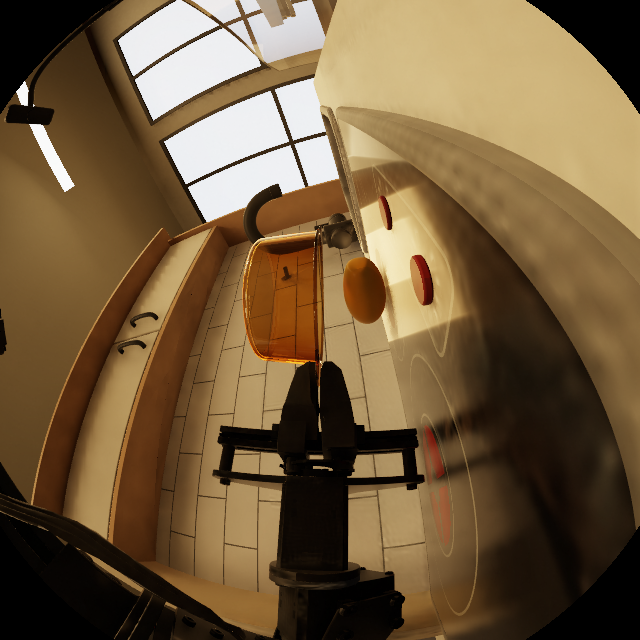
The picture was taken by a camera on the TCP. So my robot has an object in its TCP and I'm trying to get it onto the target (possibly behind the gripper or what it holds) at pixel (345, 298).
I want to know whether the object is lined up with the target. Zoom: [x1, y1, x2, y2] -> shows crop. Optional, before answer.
[170, 150, 440, 420]
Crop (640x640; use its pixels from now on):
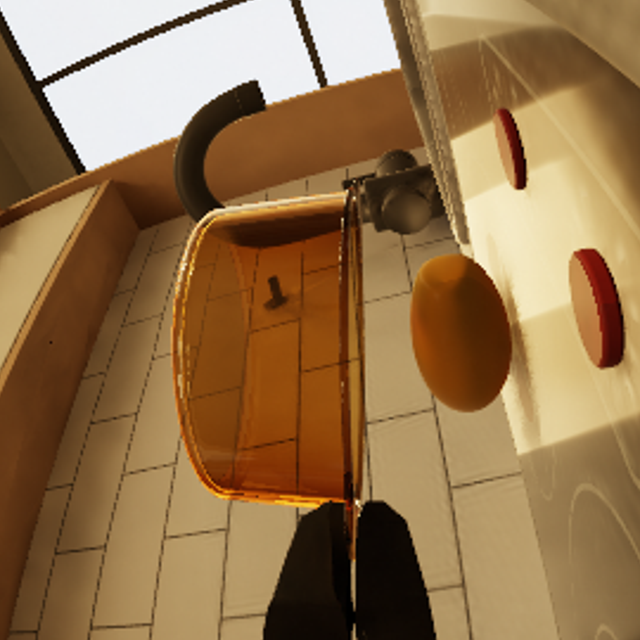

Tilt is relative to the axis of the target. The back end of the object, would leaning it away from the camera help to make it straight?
Yes

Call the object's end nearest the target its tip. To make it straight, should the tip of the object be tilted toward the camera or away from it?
The tip should be tilted 6° toward the camera.

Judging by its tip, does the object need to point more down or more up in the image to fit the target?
up

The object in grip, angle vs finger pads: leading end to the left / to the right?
right
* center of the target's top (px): (414, 351)
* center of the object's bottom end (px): (358, 351)
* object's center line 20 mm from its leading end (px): (283, 352)
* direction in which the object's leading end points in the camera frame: [1.00, -0.01, -0.05]
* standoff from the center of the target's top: 14.2 mm
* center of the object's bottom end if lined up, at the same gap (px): (362, 363)
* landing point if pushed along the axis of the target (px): (411, 339)
